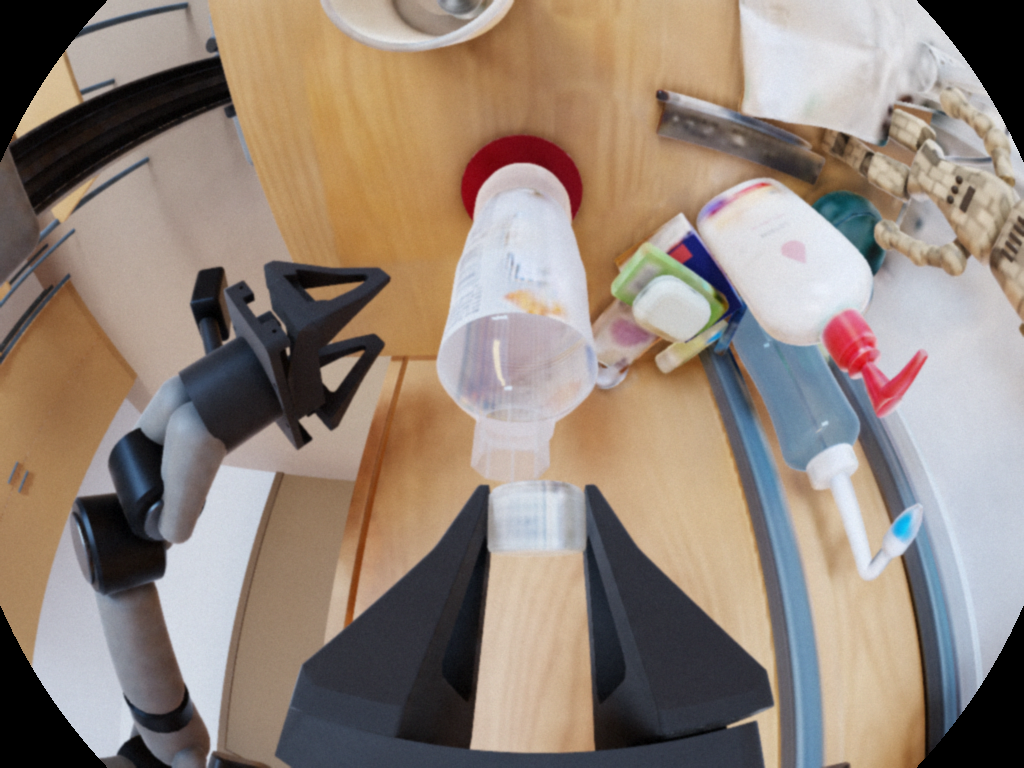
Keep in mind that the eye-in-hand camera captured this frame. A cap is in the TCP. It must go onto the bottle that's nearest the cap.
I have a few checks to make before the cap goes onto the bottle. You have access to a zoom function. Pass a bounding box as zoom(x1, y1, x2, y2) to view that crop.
zoom(410, 400, 610, 600)
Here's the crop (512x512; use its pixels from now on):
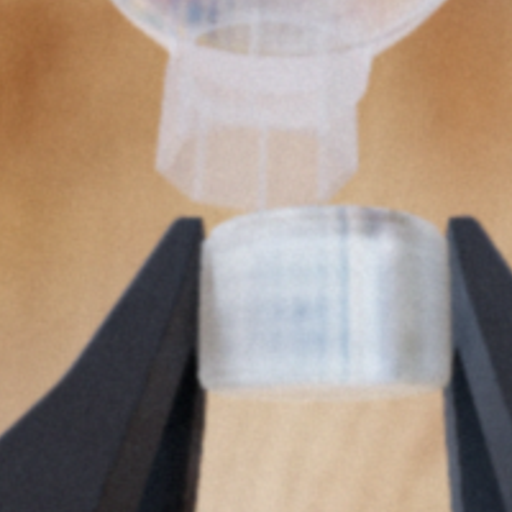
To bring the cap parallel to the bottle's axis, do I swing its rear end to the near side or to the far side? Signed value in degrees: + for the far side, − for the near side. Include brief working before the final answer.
If it were straight, the cap would be seen about 65° from end-on
It's seen about 76° from end-on
Its rear end leans 76 - 65 = 11° to the far side, so its leading end points to the near side
Answer: -11
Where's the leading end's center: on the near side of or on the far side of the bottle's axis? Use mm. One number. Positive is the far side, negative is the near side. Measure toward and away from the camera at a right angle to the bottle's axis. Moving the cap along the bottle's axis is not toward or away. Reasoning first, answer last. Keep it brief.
Leading end at (324, 233), bottle at (255, 170)
Gap along the axis ≈ 6.5 mm
Pushed straight on, it lands at (324, 184)
Its miss has a component of 12.6 px to the far side
Scale that way ≈ 3.85 px/mm
Offset = 12.6 / 3.85 = 3.3 mm
Answer: 3.3
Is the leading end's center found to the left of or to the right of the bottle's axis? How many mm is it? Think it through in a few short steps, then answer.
Leading end at (324, 233), bottle at (255, 170)
Gap along the axis ≈ 6.5 mm
Pushed straight on, it lands at (324, 184)
Its miss has a component of 69.6 px right
Scale that way ≈ 8.31 px/mm
Offset = 69.6 / 8.31 = 8.4 mm
Answer: 8.4 mm right
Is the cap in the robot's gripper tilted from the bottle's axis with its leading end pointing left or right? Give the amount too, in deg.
1° left
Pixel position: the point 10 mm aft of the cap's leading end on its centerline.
(325, 315)
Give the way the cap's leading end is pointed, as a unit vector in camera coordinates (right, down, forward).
[0.01, -0.87, 0.50]
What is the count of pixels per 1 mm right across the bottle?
8.4
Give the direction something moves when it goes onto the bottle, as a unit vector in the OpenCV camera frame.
[0.04, -0.76, 0.65]
